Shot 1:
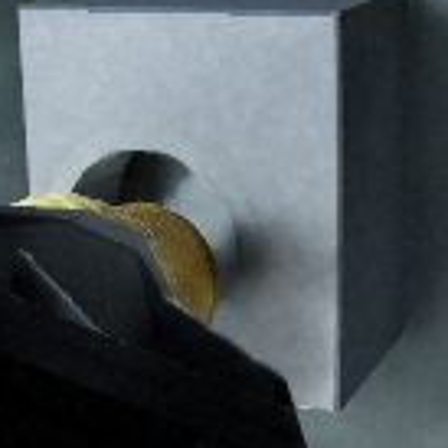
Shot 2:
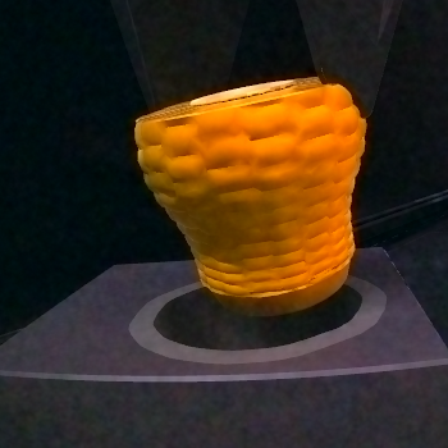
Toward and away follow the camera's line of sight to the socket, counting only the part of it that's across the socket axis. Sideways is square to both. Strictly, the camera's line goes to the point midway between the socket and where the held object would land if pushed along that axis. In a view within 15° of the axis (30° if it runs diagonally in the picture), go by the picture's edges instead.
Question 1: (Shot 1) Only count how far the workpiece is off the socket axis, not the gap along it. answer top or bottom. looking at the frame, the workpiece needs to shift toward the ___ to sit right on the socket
top
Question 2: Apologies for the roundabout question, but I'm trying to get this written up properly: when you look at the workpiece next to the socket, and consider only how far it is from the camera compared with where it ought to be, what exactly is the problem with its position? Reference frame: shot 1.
It's too close to the camera
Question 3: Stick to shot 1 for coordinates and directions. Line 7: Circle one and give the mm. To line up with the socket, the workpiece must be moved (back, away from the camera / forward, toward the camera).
Back, away from the camera, 1.7 mm
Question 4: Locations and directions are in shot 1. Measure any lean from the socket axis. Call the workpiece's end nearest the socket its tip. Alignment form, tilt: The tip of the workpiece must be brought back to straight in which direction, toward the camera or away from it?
The tip must be brought back 6° away from the camera.
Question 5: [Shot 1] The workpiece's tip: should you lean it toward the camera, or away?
away
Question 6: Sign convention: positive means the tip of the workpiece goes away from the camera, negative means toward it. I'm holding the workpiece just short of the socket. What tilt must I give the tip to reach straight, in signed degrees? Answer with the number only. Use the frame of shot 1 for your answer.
6
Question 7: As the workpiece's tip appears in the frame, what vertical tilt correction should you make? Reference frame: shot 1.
Tip tilted up
